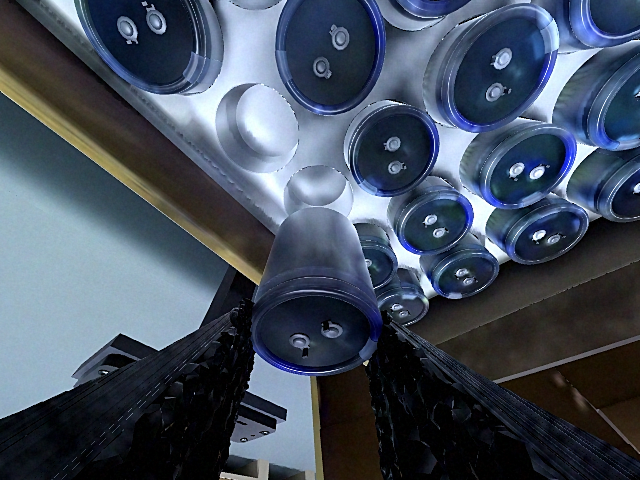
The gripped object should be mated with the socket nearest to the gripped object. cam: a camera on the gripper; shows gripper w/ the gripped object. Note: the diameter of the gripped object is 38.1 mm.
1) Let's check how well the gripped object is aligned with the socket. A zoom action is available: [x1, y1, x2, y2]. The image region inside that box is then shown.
[150, 120, 460, 430]
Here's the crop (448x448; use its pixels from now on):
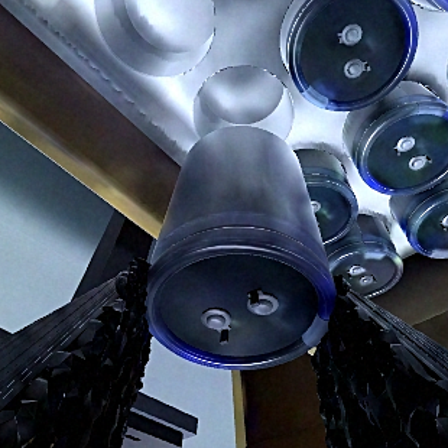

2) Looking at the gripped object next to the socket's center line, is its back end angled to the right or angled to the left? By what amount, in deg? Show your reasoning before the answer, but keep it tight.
Leading end at (241, 180)
50 mm back along its center line: (239, 316)
If it were straight, that would be at (241, 327)
The difference has a component of 2.4 px to the left
At about 5.17 px/mm, that's 2.4 / 5.17 = 0.5 mm
Its back end leans asin(0.5 / 50) = 1° that way, so its leading end points to the right
Answer: left, 1°

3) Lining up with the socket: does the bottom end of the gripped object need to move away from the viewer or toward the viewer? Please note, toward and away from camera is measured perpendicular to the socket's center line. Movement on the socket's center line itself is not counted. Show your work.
Leading end at (241, 180), socket at (243, 117)
Gap along the axis ≈ 33.4 mm
Pushed straight in, it lands at (241, 132)
Its miss has a component of 15.2 px away from the viewer
Scale that way ≈ 2.29 px/mm
Offset = 15.2 / 2.29 = 6.6 mm
Answer: toward

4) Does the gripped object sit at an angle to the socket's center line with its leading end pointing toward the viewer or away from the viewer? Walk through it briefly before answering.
Leading end at (241, 180)
50 mm back along its center line: (239, 316)
If it were straight, that would be at (241, 327)
The difference has a component of 9.6 px toward the viewer
At about 3.0 px/mm, that's 9.6 / 3.0 = 3.2 mm
Its back end leans asin(3.2 / 50) = 4° that way, so its leading end points away from the viewer
Answer: away
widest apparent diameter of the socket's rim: 101 px
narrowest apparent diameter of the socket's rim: 93 px
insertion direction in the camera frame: [-0.01, -0.56, 0.83]
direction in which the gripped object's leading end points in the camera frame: [0.00, -0.51, 0.86]
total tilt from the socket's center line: 4°
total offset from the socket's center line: 6.7 mm
